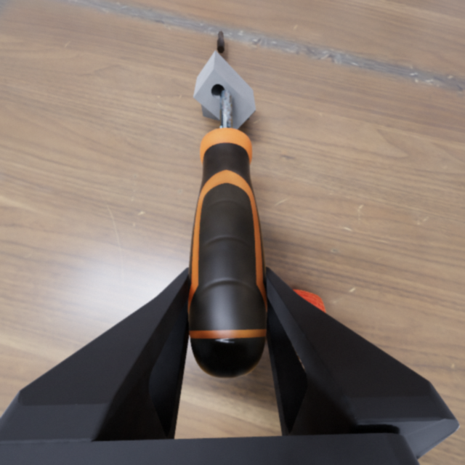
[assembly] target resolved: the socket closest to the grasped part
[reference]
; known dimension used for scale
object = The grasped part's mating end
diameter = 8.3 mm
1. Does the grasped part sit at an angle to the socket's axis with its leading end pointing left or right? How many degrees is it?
1.2° left
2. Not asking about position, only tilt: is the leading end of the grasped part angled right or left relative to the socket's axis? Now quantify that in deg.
1.2° left
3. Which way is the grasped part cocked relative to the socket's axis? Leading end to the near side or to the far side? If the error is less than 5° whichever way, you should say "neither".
Near side
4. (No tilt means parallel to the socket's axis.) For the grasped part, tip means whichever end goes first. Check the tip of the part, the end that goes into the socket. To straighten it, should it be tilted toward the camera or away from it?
Away from it
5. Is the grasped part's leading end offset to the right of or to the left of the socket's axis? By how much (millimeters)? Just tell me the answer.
6 mm right
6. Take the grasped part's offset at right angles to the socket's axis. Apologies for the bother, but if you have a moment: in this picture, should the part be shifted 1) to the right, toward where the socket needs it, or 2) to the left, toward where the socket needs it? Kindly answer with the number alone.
2
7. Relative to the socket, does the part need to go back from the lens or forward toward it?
Forward toward the lens, 1 mm.
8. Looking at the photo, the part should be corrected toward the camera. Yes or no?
Yes
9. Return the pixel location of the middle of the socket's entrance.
[218, 91]
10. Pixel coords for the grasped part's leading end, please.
[225, 95]
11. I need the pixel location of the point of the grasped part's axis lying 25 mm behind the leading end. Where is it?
[226, 120]
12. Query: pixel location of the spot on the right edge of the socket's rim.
[224, 92]
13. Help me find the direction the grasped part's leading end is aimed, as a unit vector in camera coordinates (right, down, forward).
[-0.02, -0.92, 0.40]
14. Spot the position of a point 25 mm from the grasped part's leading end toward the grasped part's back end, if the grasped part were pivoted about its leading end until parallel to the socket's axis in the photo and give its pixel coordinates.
[225, 113]
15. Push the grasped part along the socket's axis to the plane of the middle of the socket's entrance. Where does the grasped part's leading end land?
[225, 94]
